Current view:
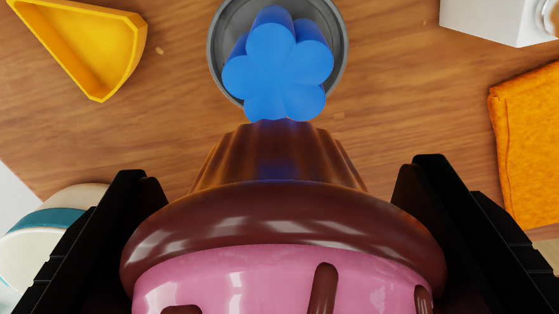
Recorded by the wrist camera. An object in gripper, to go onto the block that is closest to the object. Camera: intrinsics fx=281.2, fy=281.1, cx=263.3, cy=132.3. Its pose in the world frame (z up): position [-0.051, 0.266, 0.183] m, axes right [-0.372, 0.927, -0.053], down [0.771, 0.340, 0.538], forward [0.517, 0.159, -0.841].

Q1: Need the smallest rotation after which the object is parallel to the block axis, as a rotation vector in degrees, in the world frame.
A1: [5, -9, 0]

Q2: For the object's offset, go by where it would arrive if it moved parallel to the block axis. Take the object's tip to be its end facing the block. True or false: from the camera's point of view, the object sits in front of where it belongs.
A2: False

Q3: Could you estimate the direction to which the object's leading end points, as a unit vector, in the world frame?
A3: [-0.16, -0.09, -0.98]

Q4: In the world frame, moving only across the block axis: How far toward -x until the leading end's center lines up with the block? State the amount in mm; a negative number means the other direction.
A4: +6

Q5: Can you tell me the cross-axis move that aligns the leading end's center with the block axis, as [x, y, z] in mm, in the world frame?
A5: [-6.2, -2.9, 0.0]

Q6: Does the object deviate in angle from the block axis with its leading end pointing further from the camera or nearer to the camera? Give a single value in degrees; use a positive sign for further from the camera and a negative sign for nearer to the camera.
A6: -10

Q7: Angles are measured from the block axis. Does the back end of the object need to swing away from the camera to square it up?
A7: No

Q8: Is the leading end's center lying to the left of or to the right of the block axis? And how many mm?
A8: 0 mm

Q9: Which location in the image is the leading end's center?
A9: (277, 168)

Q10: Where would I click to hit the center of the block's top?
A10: (278, 81)

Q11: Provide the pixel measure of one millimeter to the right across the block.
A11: 2.9

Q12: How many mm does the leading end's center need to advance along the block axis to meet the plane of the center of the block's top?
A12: 37 mm

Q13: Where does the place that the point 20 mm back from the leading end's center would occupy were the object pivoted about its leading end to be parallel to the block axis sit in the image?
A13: (276, 239)

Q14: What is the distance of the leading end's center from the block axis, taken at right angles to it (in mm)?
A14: 7 mm
